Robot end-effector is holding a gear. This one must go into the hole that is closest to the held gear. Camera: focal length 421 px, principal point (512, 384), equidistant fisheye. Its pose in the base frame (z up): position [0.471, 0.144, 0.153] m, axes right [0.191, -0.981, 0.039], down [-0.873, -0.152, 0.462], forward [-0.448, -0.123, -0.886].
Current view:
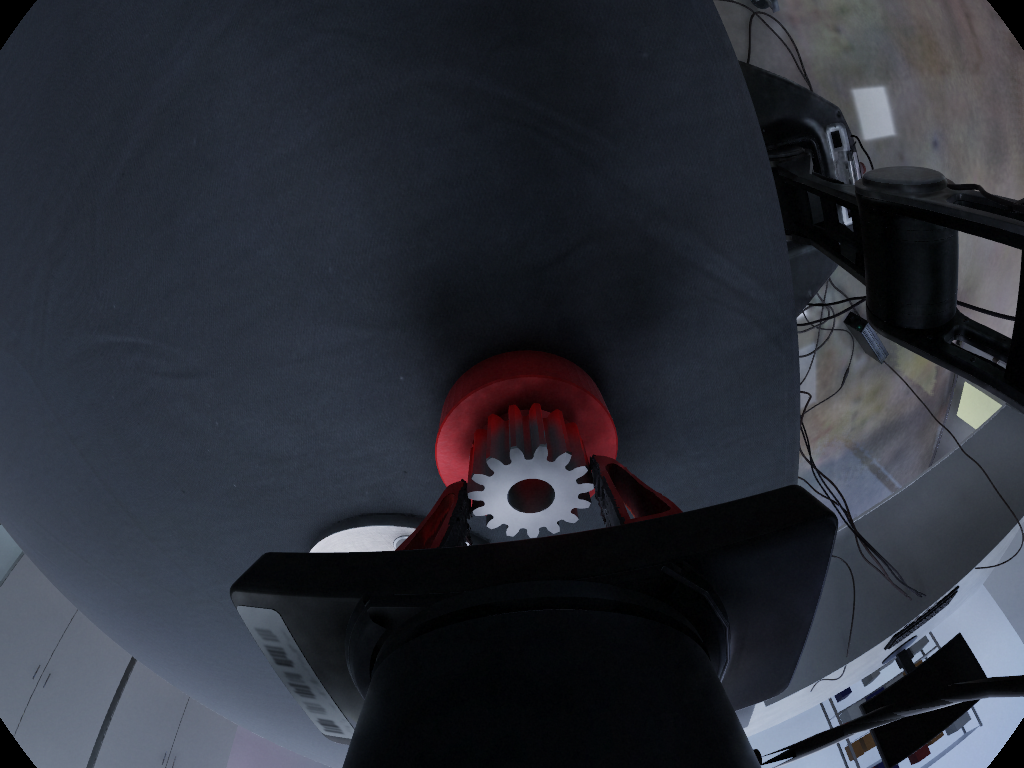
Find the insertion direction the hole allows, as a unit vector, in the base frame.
[0.00, 0.00, -1.00]
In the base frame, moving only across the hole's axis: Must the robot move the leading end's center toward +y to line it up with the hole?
no
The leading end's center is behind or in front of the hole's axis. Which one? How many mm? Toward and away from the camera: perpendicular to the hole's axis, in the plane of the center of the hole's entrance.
6.0 mm in front
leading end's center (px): (527, 450)
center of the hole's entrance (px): (527, 458)
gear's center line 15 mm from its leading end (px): (529, 476)
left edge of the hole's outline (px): (470, 464)
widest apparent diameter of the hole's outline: 116 px
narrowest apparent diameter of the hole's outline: 90 px
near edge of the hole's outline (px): (521, 409)
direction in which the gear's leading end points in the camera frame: [-0.02, -0.47, 0.88]
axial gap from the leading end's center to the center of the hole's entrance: 3.0 mm
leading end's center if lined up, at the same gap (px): (528, 463)
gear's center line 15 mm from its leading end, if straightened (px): (530, 476)
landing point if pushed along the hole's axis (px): (526, 446)
